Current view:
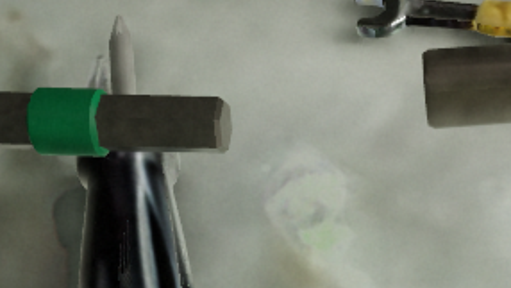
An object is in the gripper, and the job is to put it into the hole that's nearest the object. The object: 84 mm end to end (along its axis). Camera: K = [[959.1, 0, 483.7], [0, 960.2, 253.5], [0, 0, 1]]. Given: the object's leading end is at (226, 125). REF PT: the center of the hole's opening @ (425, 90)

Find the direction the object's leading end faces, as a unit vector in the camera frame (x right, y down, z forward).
[1.00, 0.02, 0.03]

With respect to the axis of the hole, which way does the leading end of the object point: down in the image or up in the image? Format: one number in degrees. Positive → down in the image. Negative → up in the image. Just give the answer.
5

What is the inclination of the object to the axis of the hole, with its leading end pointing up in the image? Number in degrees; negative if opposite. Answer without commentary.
-5

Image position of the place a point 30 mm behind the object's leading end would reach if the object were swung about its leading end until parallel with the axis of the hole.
(32, 139)

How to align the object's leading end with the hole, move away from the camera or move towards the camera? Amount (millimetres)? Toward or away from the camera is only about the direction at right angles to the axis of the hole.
Hard to tell from this view: probably between 17.0 mm towards and 11.0 mm away. A closer look or another angle would help.

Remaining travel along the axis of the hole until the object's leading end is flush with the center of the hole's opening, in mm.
31.1 mm

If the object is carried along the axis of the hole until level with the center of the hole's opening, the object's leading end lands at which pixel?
(426, 110)
